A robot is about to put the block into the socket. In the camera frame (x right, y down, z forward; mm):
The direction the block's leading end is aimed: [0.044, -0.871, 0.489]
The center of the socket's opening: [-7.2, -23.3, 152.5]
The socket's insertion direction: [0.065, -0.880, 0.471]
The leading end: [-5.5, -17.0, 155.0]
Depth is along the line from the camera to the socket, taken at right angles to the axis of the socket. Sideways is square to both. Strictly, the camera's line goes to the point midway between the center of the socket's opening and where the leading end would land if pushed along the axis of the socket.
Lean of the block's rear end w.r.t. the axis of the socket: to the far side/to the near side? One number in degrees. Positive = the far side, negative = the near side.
-1

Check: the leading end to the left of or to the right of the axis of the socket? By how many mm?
2 mm right

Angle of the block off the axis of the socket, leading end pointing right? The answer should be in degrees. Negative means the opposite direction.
-1

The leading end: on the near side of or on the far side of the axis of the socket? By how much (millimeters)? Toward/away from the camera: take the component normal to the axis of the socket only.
5 mm to the far side
